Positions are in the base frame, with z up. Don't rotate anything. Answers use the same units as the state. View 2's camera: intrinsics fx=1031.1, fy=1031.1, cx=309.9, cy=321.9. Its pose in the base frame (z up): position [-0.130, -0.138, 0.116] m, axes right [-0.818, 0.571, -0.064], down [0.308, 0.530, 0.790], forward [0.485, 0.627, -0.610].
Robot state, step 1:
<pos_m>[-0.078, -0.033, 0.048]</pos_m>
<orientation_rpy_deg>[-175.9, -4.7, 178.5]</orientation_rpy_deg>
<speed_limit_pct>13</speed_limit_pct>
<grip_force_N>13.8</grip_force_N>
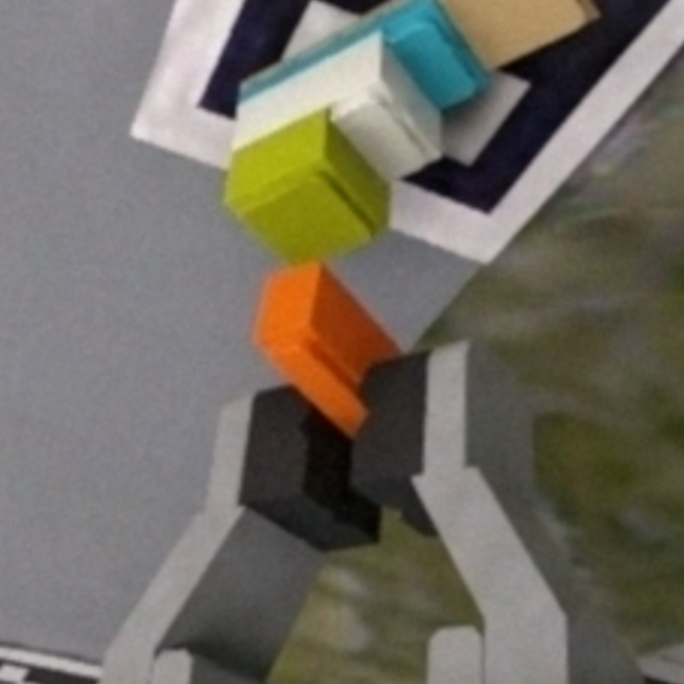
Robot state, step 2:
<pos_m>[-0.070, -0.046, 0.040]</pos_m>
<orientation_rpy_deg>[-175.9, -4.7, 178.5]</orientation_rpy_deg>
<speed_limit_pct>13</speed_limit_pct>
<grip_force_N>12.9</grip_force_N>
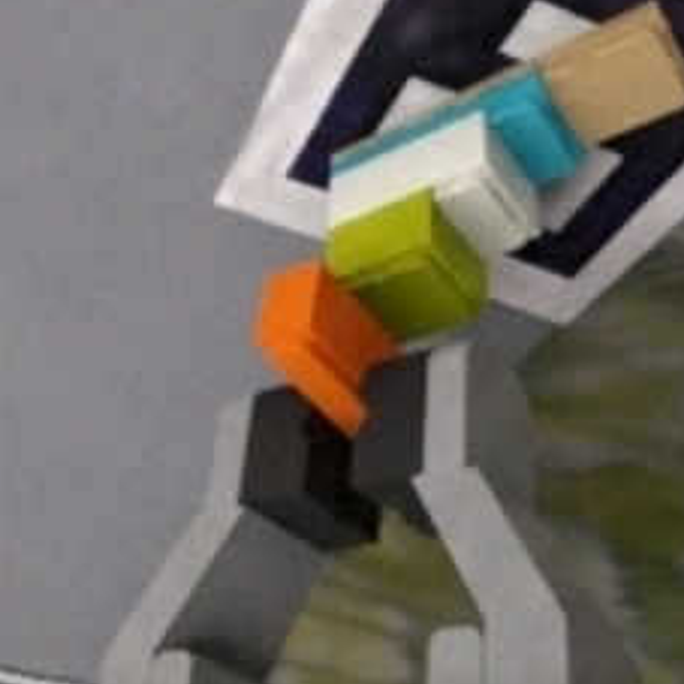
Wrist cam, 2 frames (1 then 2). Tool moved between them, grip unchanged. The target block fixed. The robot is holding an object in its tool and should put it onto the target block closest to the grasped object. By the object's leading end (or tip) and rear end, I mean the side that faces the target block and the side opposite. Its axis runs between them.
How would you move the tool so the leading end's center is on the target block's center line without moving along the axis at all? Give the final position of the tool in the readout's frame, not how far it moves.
[-0.076, -0.044, 0.040]
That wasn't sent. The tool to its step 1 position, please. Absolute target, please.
[-0.078, -0.033, 0.048]
